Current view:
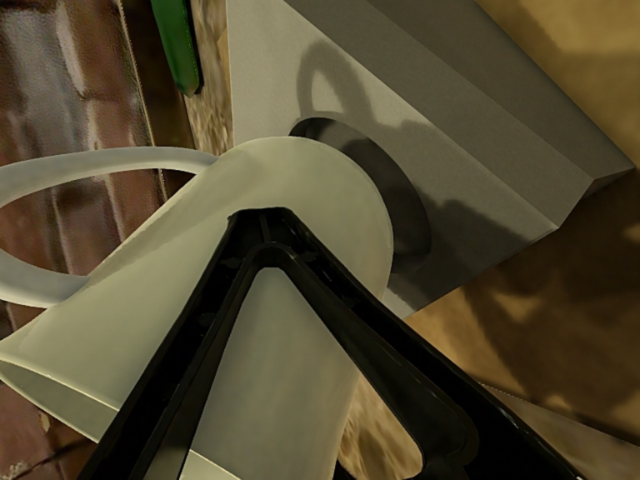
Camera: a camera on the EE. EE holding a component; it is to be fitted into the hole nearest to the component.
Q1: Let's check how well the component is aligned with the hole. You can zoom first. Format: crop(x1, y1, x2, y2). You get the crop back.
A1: crop(200, 10, 570, 380)
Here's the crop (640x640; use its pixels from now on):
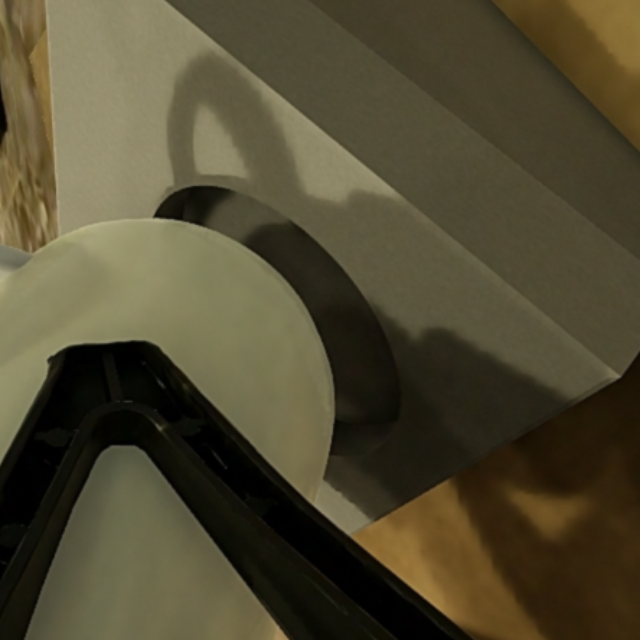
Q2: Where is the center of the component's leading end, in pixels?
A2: (188, 342)
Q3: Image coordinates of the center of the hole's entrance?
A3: (261, 334)
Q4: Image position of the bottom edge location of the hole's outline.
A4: (363, 454)
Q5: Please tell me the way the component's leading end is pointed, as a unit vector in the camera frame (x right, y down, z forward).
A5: [0.37, -0.68, 0.64]
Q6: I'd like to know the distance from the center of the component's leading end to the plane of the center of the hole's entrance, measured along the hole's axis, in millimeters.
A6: 14.5 mm
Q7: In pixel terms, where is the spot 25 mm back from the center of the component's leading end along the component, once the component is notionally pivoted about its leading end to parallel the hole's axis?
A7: (108, 410)
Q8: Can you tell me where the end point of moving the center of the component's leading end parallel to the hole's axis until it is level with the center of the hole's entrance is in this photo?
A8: (230, 307)
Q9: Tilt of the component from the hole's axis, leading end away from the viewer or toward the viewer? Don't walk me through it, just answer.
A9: away
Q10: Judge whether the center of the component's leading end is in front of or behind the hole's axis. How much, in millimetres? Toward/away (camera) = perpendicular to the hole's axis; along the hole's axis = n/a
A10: behind, 3.1 mm
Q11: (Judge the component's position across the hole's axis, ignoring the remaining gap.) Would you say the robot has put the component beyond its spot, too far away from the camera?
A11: Yes
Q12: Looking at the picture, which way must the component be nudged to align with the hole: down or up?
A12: Down
